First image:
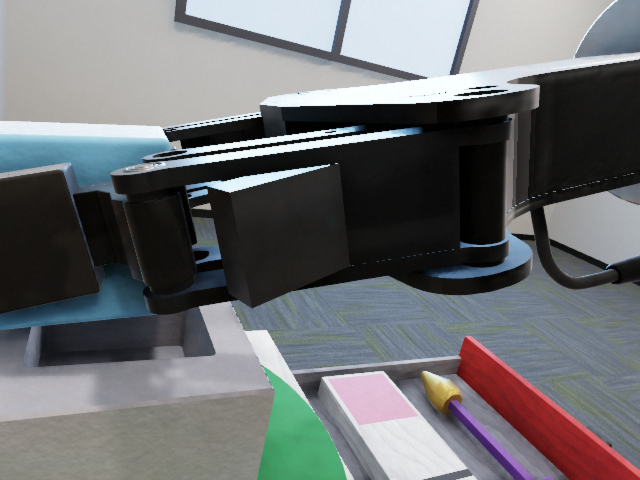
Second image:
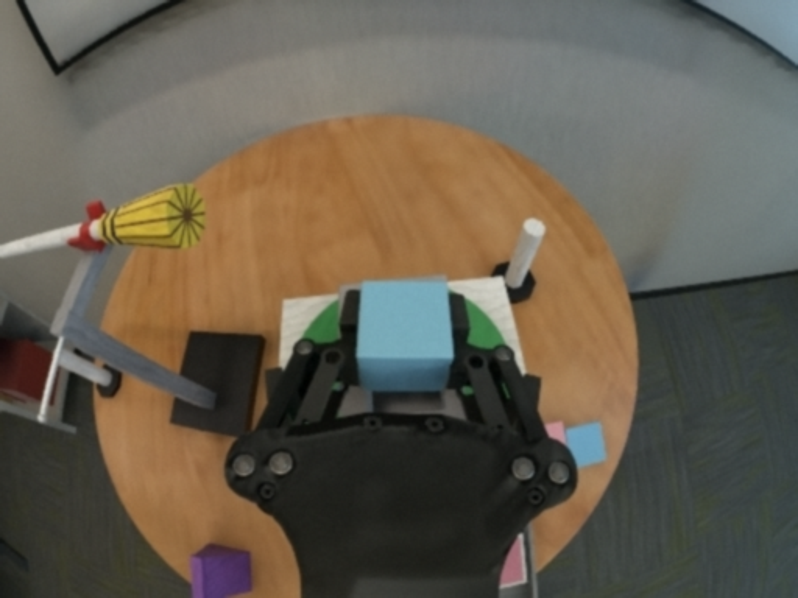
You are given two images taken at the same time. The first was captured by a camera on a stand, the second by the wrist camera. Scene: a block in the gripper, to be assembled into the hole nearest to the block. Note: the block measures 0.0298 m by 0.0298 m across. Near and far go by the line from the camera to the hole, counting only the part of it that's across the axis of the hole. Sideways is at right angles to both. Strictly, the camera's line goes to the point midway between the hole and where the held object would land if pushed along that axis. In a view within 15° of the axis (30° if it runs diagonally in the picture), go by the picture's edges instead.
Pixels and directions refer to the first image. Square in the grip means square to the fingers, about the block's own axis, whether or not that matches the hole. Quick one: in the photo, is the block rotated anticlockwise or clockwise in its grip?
It's rotated anticlockwise in its grip.
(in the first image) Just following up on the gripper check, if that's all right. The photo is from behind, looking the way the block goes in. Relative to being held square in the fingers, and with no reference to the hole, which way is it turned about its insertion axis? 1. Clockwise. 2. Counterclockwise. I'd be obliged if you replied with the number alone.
2
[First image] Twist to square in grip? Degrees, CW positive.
+2°
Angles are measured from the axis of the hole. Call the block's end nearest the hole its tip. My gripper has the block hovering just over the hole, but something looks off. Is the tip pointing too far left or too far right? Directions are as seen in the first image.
Too far right.
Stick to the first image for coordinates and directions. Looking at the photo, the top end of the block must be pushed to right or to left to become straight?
right
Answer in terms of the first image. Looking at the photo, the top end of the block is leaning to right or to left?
left
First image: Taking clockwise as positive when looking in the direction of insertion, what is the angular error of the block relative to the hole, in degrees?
4°
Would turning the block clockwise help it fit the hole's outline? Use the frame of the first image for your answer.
No.
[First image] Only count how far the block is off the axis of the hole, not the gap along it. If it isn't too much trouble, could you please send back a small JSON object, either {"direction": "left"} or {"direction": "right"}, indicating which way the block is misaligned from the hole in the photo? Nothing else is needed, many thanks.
{"direction": "left"}
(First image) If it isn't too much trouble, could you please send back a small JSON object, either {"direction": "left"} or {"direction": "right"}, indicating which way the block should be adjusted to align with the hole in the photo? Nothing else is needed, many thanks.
{"direction": "right"}
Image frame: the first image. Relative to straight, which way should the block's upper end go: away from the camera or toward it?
Its upper end should go toward the camera.
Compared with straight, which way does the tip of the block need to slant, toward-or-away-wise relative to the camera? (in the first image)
Away from the camera
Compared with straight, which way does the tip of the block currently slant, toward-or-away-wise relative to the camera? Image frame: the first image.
Toward the camera
